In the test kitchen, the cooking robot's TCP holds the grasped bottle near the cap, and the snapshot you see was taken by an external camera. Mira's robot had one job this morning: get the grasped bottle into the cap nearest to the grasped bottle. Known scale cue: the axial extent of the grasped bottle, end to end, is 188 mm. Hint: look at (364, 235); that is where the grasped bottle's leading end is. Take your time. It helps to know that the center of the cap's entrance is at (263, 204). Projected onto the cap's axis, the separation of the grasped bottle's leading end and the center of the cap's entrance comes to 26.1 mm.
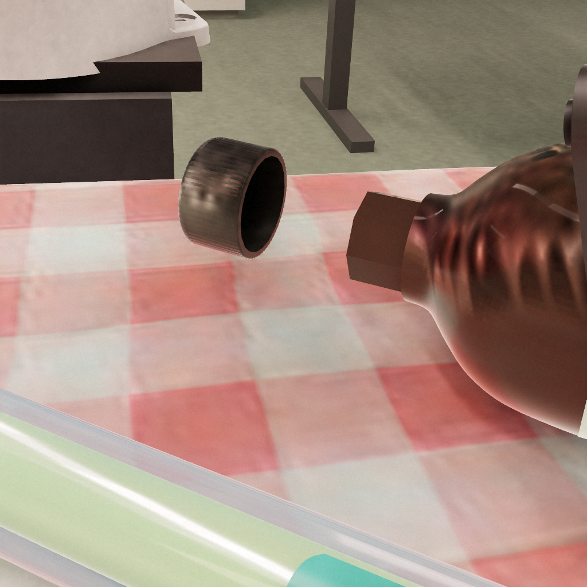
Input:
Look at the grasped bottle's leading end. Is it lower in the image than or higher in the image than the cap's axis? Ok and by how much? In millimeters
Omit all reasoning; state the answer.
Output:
Lower, 1 mm
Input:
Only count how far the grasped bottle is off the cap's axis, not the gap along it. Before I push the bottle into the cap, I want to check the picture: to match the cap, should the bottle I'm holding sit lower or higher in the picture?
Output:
higher
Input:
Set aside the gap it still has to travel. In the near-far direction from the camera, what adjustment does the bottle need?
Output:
Move it nearer the camera.
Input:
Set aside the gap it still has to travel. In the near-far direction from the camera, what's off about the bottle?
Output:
It's too far from the camera.
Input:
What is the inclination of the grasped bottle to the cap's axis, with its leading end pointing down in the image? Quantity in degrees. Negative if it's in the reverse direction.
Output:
+1
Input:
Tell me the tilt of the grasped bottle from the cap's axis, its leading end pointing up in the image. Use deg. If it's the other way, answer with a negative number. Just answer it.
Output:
-1
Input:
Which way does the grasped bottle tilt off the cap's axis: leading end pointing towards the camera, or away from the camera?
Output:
Away
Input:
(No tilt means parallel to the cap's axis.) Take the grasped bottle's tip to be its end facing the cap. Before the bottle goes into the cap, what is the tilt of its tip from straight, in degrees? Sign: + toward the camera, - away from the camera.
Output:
-2°
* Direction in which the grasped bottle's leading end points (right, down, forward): [-0.90, -0.23, 0.36]
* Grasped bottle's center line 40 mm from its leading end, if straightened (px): (526, 274)
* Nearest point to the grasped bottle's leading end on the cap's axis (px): (360, 228)
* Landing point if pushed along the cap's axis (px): (269, 211)
